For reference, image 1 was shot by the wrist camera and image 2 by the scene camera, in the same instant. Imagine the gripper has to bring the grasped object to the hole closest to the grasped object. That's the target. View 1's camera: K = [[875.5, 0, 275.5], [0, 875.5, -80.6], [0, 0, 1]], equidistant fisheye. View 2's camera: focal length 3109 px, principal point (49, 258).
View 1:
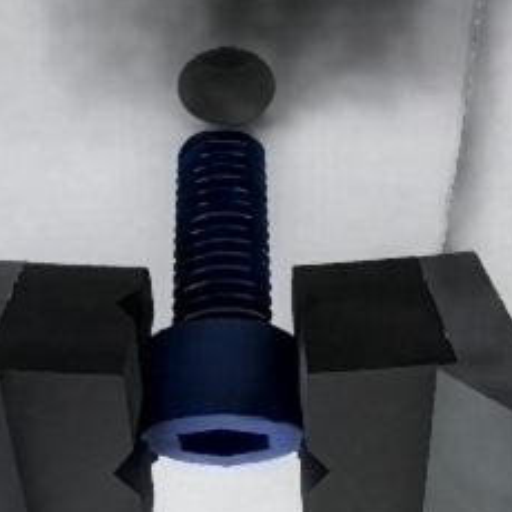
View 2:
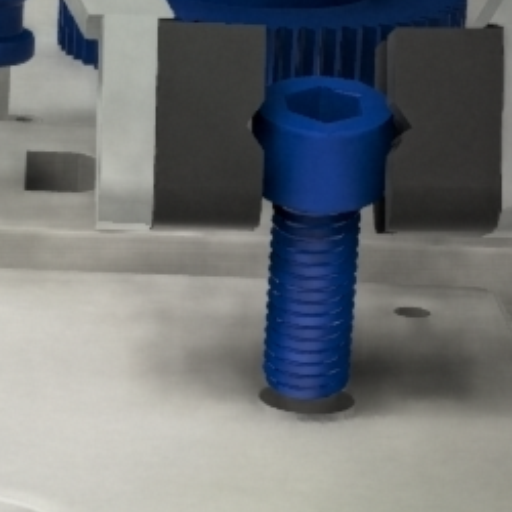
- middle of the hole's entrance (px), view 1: (226, 88)
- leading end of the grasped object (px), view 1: (221, 152)
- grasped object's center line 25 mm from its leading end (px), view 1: (223, 405)
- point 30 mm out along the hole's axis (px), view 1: (234, 353)
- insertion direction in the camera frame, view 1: [-0.06, -0.44, 0.90]
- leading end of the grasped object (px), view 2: (305, 377)
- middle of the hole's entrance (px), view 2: (307, 397)
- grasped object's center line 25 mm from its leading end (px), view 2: (321, 136)
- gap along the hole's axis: 3.6 mm
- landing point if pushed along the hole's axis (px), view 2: (303, 413)
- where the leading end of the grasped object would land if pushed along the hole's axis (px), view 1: (221, 127)
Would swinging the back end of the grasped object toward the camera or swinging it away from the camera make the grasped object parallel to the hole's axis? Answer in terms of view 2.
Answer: away
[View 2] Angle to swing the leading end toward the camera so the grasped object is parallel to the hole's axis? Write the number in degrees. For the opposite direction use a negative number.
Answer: 11.3
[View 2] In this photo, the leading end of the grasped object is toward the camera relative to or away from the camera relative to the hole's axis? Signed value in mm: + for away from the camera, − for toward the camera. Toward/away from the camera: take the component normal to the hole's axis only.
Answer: -4.8
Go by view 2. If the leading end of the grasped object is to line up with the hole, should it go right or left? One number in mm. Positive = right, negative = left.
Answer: 0.3
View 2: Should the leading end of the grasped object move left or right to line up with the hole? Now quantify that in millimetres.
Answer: right, 0.3 mm
